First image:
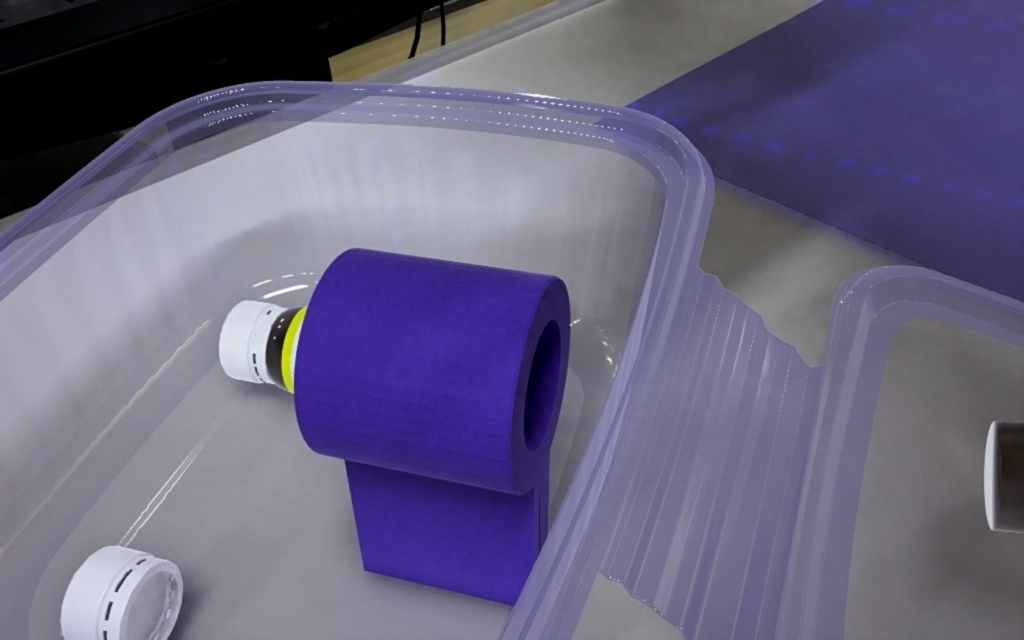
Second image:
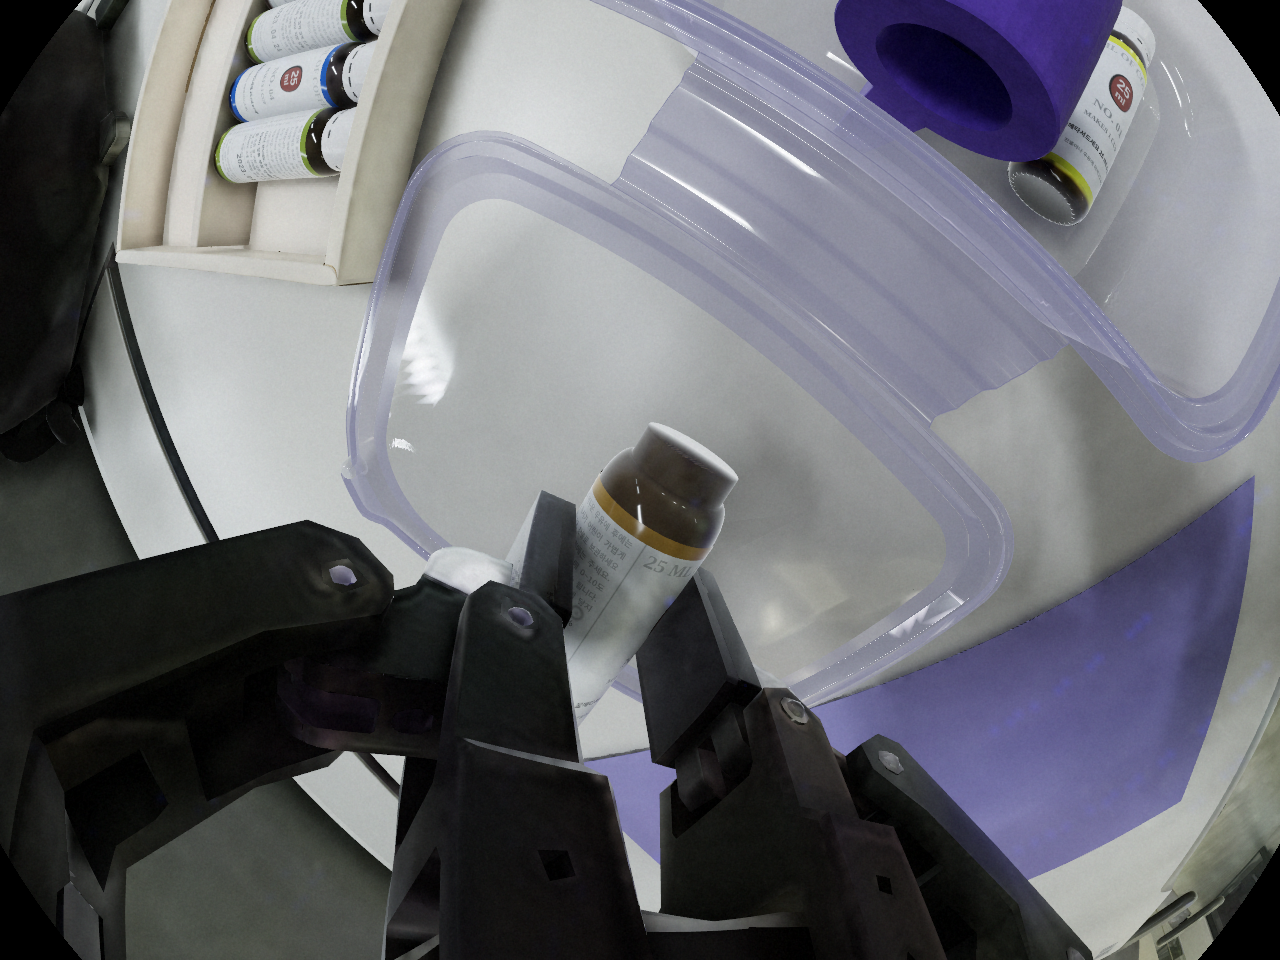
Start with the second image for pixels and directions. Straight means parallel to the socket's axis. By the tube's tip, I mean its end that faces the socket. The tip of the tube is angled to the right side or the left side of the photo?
It is angled to the left side.
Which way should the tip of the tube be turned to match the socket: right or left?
Right
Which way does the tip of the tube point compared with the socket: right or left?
Left
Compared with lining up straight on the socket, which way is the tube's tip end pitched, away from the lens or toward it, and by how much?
Away from the lens, 6°
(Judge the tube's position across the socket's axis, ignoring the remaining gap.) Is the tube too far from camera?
Yes
